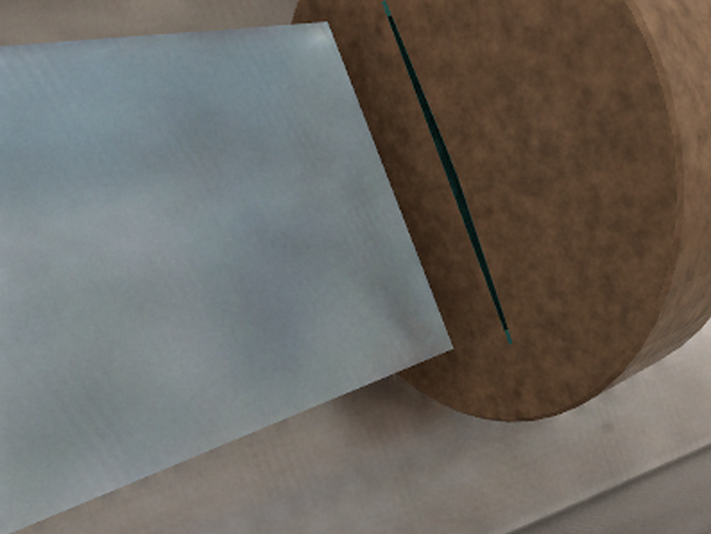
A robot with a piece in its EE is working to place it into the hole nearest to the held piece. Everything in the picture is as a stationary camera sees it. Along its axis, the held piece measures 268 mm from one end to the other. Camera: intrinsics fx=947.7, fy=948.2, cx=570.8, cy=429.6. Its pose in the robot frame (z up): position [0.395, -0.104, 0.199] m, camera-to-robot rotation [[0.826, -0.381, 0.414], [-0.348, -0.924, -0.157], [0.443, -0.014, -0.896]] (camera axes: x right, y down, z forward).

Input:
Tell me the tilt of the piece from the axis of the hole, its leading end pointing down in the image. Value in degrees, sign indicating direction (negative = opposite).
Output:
-1
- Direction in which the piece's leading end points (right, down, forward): [0.63, -0.36, 0.69]
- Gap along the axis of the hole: 11.2 mm
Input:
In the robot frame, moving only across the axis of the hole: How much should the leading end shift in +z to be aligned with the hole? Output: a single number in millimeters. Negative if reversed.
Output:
1.8
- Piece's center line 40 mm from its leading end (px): (132, 252)
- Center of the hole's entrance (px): (452, 176)
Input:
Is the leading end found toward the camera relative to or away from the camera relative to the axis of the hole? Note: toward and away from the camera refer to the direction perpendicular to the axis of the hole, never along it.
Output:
Away
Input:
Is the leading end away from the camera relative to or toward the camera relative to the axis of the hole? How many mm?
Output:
Away, 1.9 mm
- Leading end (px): (391, 190)
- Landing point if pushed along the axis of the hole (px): (443, 179)
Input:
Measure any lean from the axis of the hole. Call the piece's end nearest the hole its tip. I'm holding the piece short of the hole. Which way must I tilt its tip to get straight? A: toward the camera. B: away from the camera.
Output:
B
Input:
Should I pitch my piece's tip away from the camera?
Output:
Yes.
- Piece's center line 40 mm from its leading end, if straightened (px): (142, 245)
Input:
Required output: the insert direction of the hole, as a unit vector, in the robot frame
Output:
[0.92, 0.00, -0.40]
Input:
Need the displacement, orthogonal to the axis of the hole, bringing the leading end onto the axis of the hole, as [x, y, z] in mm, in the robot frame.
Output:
[0.8, -0.2, 1.8]
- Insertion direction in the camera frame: [0.58, -0.34, 0.74]
